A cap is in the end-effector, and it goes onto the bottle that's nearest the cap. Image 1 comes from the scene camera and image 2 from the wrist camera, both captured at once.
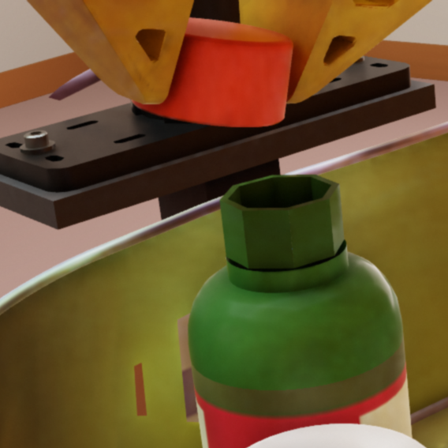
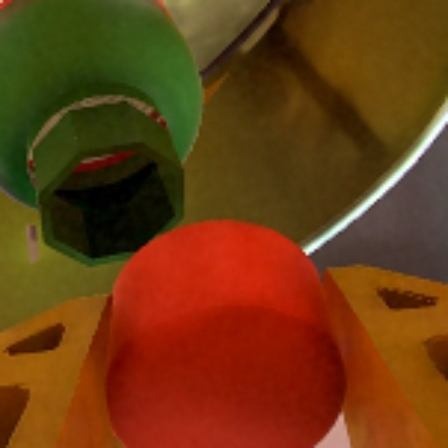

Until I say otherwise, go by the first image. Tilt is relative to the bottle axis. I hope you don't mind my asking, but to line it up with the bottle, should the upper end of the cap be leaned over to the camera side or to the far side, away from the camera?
Camera side
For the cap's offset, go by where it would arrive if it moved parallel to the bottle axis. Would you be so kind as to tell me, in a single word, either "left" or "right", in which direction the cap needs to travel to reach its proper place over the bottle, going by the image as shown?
right
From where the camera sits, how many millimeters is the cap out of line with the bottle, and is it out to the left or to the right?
11.2 mm, to the left
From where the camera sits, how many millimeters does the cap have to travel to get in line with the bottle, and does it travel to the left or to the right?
11.2 mm, to the right
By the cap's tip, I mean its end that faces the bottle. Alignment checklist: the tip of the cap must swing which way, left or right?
right
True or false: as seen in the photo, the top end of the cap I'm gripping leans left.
False
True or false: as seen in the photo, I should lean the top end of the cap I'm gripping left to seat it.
True
